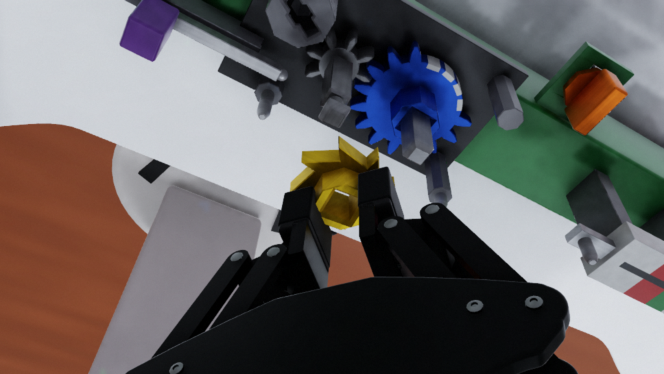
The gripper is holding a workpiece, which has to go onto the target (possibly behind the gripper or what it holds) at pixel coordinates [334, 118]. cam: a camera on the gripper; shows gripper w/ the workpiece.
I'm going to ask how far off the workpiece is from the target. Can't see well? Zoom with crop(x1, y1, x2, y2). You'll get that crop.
crop(250, 70, 450, 270)
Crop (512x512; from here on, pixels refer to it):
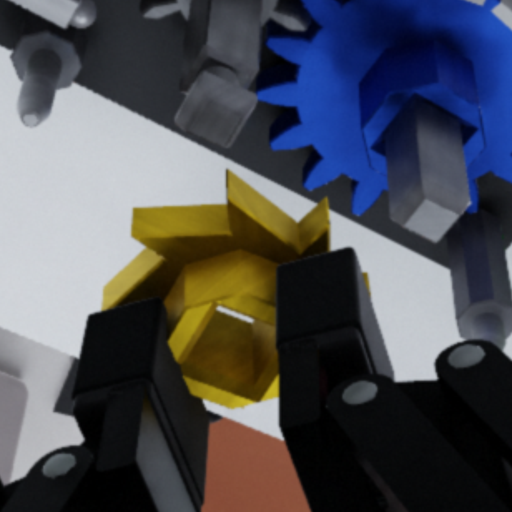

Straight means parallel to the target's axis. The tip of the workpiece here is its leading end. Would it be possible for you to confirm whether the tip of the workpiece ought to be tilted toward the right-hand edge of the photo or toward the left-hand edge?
It ought to be tilted toward the right-hand edge.

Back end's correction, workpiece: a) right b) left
b

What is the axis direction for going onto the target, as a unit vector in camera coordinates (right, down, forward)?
[0.05, -0.63, 0.77]

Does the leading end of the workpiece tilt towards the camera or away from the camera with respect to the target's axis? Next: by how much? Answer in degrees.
away, 2°

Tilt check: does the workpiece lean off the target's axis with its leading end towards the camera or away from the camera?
away

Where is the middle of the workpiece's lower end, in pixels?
(235, 278)

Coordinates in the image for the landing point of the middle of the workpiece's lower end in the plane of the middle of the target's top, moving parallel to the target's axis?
(241, 185)

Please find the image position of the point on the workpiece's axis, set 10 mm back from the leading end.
(236, 331)

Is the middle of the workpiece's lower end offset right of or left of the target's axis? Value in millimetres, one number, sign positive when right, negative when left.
4

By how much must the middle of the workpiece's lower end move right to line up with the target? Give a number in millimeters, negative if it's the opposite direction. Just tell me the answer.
-4

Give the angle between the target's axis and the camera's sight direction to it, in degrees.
33°

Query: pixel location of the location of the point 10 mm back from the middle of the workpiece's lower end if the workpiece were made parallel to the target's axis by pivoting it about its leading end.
(231, 332)

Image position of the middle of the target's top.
(214, 123)

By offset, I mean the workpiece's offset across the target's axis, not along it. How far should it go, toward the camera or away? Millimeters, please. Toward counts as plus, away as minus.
+9 mm

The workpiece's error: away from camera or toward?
Away from the camera.
